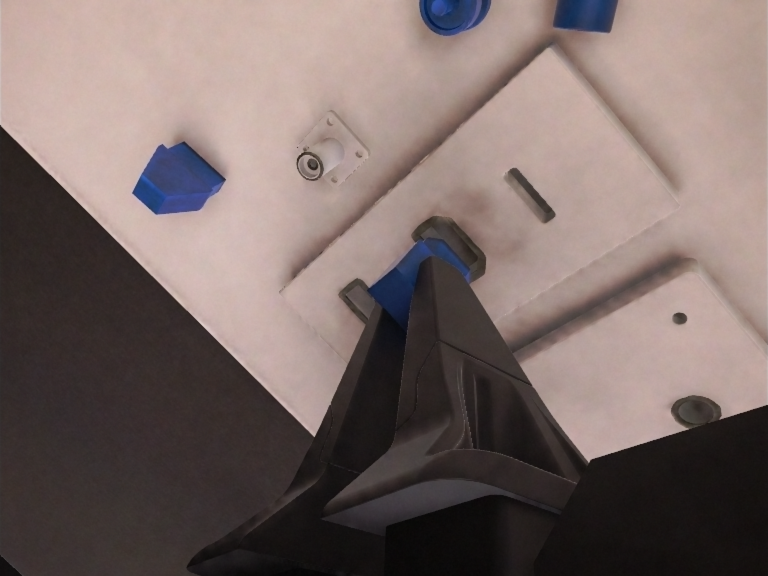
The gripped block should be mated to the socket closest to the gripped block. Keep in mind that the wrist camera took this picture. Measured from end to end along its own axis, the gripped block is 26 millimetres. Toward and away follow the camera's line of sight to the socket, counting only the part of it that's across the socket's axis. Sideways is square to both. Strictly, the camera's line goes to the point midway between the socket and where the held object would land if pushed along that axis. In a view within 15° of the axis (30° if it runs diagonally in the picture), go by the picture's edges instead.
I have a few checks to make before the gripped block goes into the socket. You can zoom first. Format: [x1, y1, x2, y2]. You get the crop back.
[330, 170, 490, 330]
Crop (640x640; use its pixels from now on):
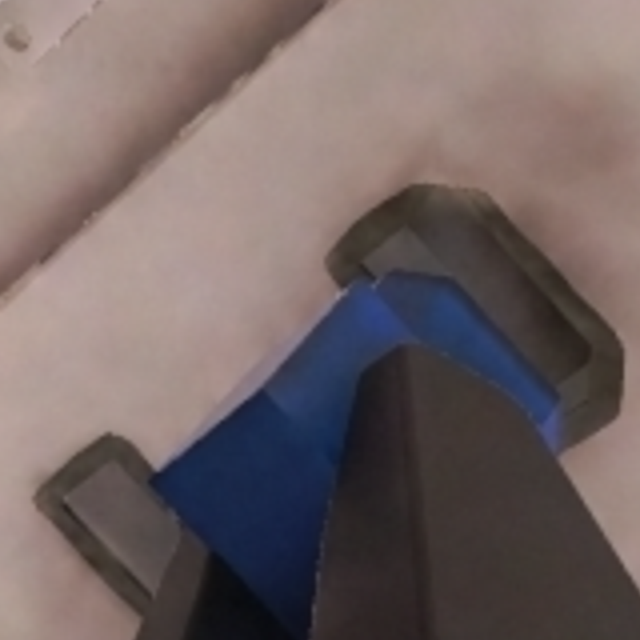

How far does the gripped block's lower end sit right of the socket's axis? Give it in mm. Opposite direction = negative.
+0.5

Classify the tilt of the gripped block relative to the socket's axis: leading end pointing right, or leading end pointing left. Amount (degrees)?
right, 4 deg

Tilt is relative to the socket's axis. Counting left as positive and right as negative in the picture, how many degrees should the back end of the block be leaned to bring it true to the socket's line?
-4°

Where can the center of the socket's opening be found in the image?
(488, 320)

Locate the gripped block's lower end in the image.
(465, 370)

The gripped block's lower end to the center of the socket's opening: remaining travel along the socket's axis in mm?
8.3 mm

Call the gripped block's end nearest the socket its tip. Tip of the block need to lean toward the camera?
No

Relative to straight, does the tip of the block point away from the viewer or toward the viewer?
toward

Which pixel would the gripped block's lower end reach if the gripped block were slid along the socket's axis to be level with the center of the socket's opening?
(496, 318)

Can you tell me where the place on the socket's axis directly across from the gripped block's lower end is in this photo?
(456, 372)
